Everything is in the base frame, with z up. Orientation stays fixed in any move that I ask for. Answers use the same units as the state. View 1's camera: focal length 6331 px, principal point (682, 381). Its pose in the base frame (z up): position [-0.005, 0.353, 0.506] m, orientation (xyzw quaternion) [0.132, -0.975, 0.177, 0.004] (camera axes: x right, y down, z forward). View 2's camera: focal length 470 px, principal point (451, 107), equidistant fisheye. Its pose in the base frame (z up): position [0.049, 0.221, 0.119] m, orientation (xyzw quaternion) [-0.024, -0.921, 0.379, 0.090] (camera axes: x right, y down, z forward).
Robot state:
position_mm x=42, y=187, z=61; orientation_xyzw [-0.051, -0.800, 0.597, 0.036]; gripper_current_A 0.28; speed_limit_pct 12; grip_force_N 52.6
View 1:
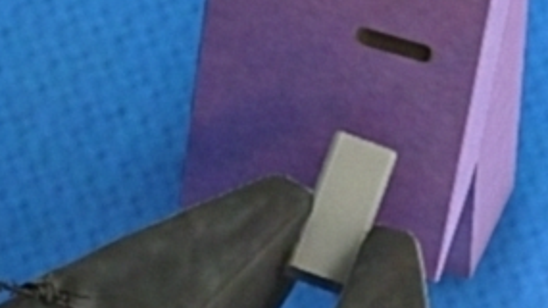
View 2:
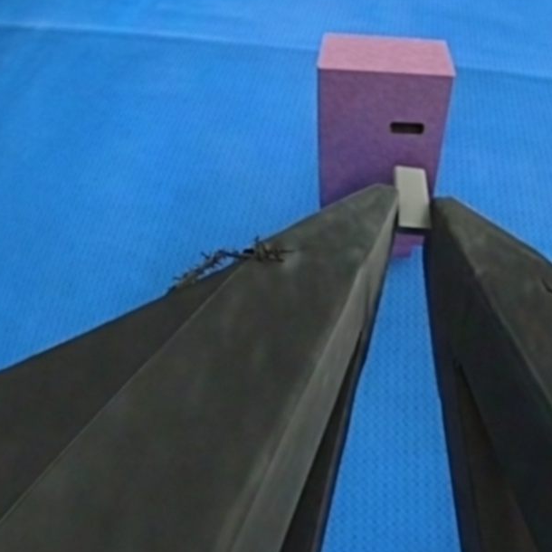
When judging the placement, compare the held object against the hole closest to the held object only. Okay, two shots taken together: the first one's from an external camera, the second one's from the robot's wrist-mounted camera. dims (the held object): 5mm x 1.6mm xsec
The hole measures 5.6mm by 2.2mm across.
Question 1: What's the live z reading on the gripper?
61
